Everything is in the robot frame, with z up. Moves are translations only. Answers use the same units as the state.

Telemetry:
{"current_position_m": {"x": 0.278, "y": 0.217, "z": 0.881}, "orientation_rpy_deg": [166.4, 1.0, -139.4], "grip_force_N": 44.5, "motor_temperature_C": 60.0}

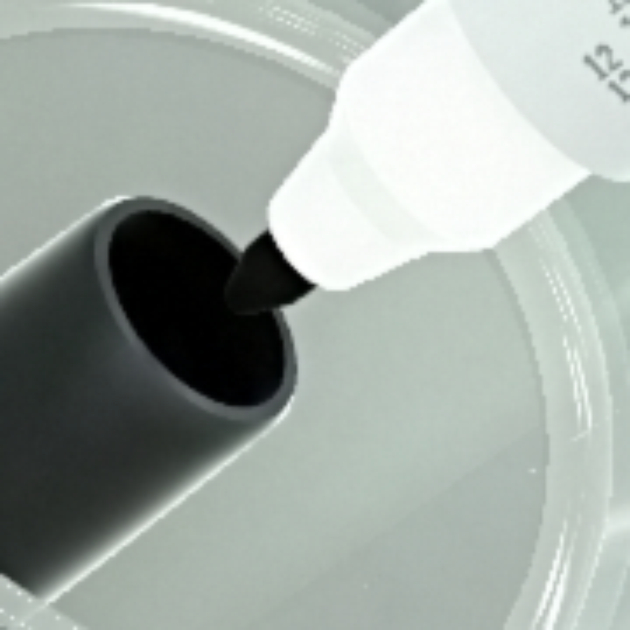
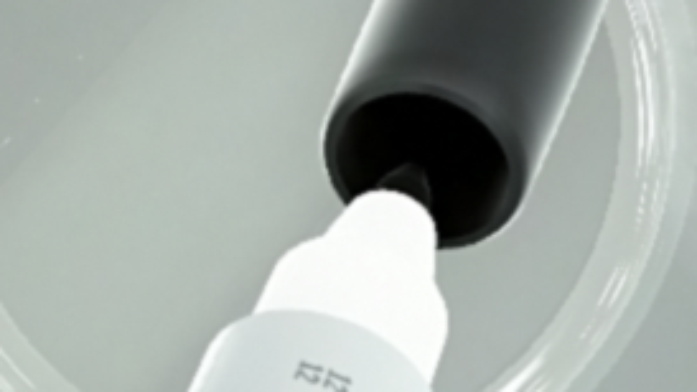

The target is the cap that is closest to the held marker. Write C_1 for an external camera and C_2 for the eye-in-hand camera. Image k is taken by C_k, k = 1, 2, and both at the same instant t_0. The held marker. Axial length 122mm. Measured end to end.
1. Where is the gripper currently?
{"x": 0.278, "y": 0.217, "z": 0.881}
